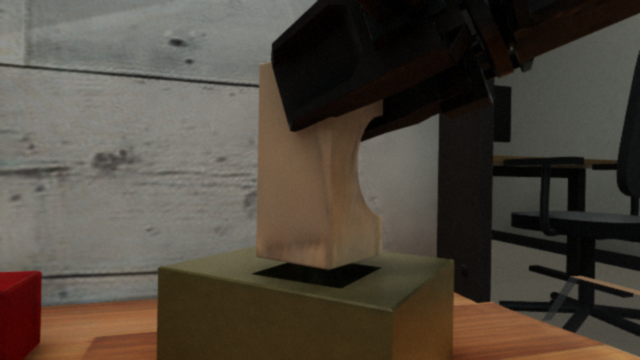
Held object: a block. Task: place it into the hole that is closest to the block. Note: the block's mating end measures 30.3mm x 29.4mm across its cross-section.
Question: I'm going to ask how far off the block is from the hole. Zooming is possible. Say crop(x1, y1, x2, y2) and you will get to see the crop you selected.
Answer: crop(170, 40, 450, 320)
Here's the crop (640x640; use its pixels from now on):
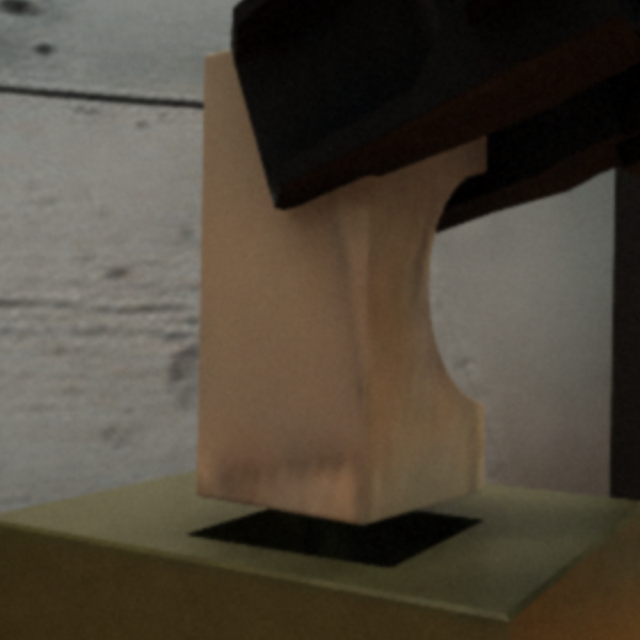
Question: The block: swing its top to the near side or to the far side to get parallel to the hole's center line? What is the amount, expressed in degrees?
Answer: 0°
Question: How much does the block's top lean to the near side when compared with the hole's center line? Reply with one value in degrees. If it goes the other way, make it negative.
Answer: 0
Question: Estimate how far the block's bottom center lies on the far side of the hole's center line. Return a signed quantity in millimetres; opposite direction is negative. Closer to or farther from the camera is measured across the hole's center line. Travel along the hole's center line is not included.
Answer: 0
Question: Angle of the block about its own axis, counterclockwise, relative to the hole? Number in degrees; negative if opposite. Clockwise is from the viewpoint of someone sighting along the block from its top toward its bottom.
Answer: -9
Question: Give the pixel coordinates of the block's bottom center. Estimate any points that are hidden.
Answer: [342, 494]
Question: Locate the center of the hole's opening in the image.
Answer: [341, 527]
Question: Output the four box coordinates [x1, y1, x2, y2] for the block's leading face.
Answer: [195, 470, 484, 528]
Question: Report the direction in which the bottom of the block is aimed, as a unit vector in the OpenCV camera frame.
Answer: [-0.01, 1.00, 0.00]
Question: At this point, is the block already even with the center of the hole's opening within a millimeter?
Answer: No
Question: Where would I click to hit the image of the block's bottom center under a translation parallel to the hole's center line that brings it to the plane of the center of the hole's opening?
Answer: [342, 526]
